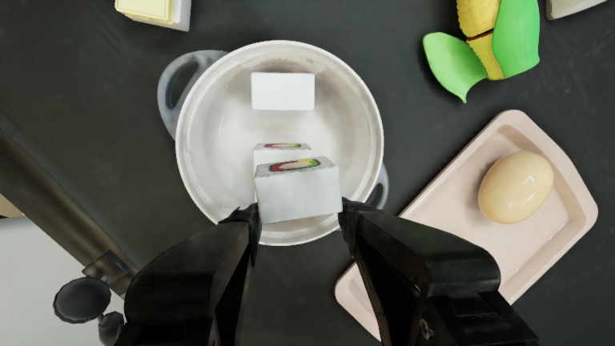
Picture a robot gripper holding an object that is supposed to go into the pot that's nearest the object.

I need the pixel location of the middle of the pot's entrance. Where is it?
(284, 151)
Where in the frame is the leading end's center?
(293, 178)
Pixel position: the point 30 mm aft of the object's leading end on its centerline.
(298, 192)
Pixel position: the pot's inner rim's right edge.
(380, 149)
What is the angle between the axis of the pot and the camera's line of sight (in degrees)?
10 deg
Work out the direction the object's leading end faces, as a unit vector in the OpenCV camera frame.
[-0.12, -0.20, 0.97]
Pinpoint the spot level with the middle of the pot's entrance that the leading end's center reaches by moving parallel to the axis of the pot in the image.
(292, 175)
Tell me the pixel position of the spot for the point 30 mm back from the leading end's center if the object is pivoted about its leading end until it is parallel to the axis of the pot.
(299, 194)
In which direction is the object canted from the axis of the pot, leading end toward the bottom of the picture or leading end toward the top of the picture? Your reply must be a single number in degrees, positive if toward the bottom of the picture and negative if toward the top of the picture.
+2
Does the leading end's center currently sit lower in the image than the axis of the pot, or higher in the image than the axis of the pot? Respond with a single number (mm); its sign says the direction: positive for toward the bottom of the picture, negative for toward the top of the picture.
+13.8
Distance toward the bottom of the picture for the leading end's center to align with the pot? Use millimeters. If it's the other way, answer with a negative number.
-13.8
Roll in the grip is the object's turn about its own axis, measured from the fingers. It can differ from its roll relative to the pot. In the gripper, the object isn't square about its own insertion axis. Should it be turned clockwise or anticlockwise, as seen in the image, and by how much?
clockwise, 7°
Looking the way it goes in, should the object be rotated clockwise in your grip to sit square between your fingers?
Yes
